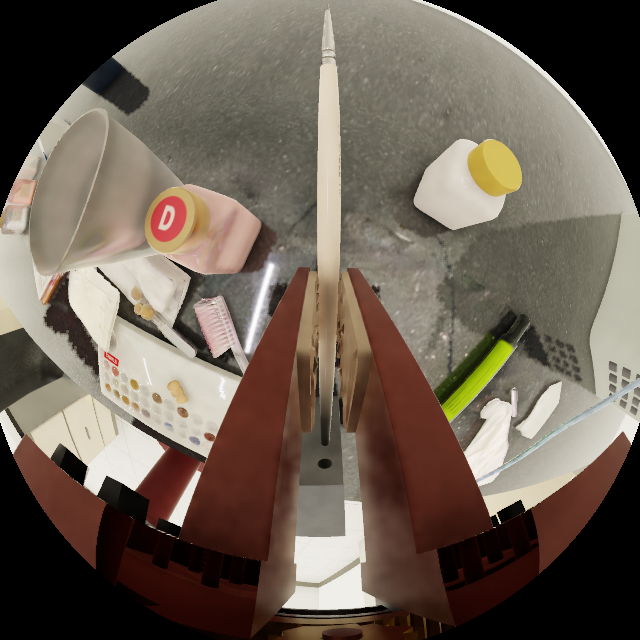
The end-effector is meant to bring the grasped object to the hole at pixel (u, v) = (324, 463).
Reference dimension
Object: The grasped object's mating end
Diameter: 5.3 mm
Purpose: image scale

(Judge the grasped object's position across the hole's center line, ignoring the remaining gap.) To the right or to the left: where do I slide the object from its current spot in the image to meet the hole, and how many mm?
To the left, 1.0 mm
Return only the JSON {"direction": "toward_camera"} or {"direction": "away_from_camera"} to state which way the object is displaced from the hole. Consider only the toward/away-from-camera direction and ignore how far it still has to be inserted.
{"direction": "away_from_camera"}
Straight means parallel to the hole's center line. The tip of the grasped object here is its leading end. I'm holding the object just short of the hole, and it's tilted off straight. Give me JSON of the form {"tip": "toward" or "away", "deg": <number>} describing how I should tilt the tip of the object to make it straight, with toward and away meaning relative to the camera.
{"tip": "toward", "deg": 14}
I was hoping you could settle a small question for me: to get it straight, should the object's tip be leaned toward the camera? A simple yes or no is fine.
Yes
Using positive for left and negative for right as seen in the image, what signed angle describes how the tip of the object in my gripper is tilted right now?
4°
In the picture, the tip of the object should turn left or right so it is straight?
right
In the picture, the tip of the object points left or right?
left
